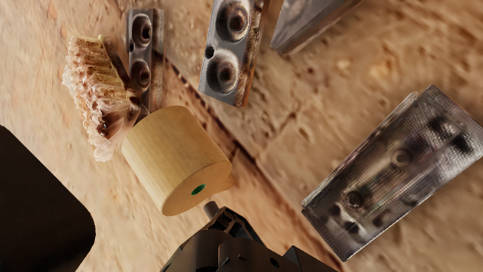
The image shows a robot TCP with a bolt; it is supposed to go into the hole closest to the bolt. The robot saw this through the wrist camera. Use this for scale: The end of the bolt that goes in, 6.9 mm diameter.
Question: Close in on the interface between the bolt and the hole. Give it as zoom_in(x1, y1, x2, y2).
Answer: zoom_in(150, 150, 250, 250)
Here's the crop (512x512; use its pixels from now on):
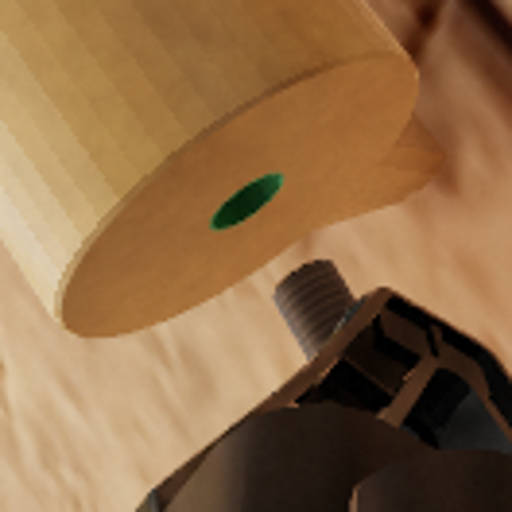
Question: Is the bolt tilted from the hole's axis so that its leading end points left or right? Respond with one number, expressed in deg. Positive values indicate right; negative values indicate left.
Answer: +5
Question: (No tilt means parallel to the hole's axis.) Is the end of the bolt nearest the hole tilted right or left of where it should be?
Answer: right
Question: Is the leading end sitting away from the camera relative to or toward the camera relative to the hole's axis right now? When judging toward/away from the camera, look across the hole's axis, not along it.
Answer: away
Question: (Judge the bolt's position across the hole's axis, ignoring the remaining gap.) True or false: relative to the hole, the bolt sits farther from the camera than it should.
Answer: True
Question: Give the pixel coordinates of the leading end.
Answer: (300, 275)
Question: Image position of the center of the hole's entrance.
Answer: (247, 201)
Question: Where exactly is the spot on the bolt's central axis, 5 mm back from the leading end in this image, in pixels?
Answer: (326, 319)
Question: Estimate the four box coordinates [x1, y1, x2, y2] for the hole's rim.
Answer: [212, 175, 281, 228]
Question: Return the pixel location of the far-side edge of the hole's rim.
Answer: (255, 212)
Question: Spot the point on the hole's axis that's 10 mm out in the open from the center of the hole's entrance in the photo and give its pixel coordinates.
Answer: (306, 283)
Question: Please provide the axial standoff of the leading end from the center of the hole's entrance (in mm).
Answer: 8
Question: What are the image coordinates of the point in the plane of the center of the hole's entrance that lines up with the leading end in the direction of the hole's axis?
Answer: (253, 211)
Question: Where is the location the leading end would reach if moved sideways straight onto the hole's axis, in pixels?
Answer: (294, 267)
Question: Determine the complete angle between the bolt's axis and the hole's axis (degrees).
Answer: 5
